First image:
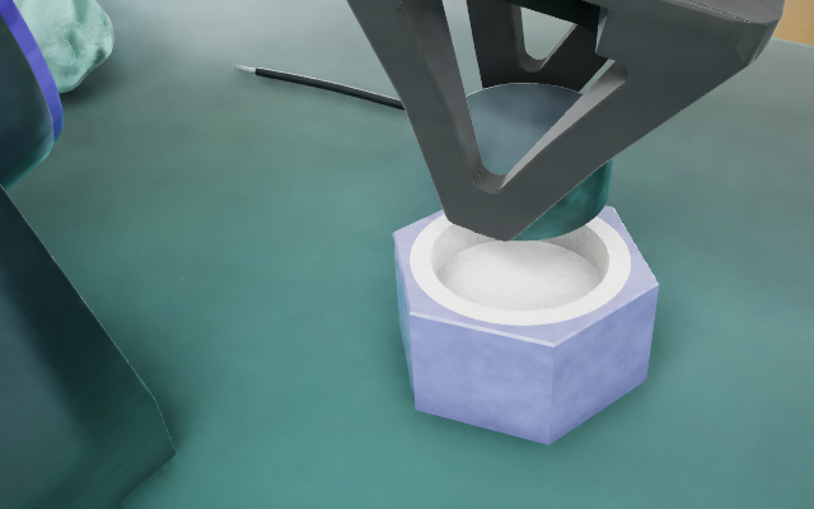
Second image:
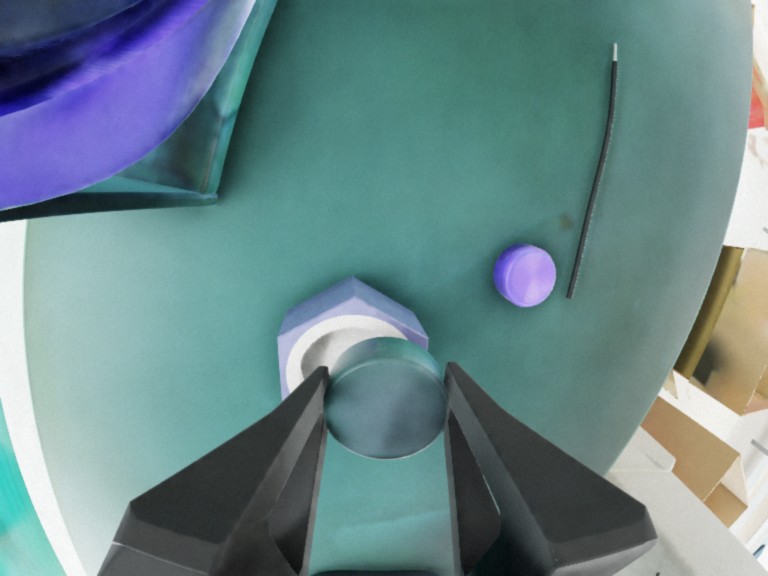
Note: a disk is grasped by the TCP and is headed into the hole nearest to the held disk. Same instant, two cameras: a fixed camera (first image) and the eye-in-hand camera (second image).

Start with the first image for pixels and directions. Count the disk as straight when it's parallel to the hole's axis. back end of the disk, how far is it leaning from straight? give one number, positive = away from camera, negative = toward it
-7°
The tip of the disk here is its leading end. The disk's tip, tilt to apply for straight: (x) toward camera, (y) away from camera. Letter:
x
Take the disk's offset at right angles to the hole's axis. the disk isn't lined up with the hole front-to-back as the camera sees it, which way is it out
back, away from the camera
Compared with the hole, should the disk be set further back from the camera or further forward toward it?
Further forward
